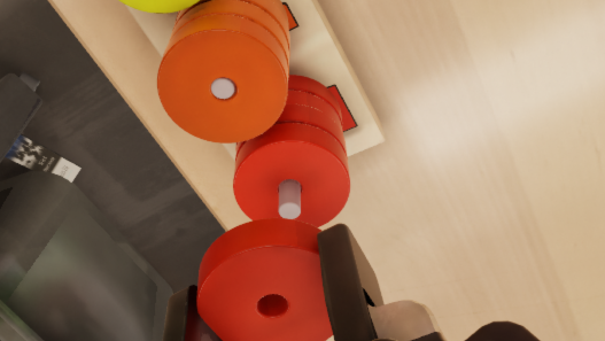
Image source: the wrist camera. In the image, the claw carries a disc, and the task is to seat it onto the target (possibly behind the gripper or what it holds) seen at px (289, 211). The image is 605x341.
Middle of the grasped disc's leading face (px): [273, 275]
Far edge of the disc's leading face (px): [273, 327]
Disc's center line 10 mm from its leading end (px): [275, 304]
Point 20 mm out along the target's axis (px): [289, 258]
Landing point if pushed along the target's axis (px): [275, 188]
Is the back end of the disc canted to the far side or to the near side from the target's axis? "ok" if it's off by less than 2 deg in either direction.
Near side
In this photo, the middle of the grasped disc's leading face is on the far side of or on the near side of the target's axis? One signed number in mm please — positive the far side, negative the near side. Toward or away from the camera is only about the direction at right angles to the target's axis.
-8.7
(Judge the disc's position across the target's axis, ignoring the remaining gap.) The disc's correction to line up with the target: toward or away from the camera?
Away
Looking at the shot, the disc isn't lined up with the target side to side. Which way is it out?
Left
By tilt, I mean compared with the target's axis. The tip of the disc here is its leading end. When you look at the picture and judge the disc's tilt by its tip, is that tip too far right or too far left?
The tip is too far left.
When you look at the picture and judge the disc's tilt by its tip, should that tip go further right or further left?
The tip should go further right.
